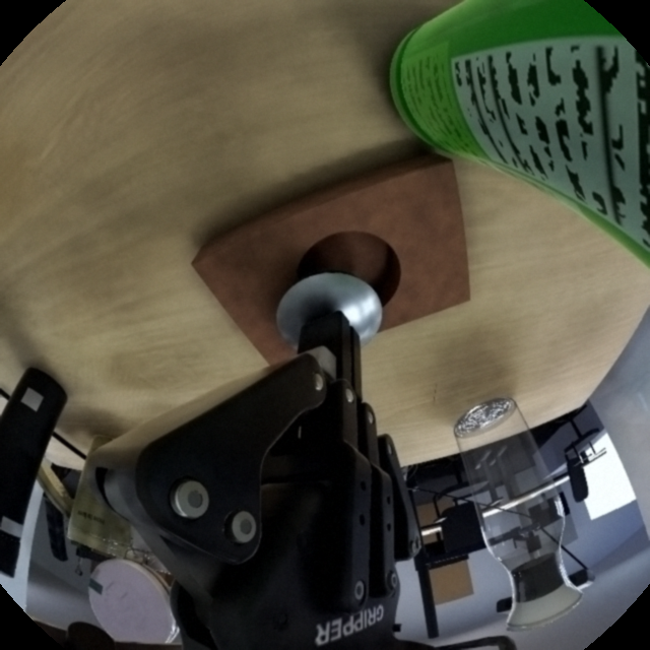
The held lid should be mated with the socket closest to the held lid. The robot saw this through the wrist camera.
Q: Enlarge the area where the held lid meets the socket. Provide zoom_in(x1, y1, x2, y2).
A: zoom_in(210, 180, 460, 430)
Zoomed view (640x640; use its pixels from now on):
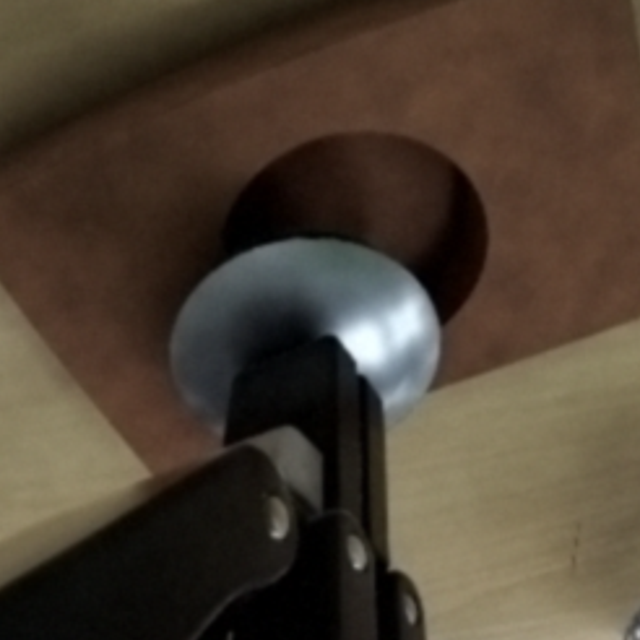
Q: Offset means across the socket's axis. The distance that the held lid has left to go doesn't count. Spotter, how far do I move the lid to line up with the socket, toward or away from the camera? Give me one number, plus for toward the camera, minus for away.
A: +11.3 mm
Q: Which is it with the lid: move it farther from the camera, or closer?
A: Move it closer to the camera, 11.3 mm.
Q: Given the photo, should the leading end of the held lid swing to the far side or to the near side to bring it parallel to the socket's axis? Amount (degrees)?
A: near side, 3°
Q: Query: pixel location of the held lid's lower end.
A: (303, 333)
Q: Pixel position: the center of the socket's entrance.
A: (356, 256)
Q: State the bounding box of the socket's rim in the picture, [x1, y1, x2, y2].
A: [220, 131, 488, 360]
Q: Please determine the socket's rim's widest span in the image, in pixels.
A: 271 px
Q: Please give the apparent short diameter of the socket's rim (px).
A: 226 px
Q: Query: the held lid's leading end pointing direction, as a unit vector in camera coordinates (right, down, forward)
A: [-0.07, -0.62, 0.78]
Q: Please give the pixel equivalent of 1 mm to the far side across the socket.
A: 4.3
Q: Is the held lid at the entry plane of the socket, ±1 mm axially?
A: no
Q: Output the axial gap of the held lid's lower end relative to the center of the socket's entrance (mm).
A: 6.0 mm
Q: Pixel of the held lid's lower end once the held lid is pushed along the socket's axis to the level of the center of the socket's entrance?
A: (300, 315)
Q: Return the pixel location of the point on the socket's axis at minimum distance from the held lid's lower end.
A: (361, 274)
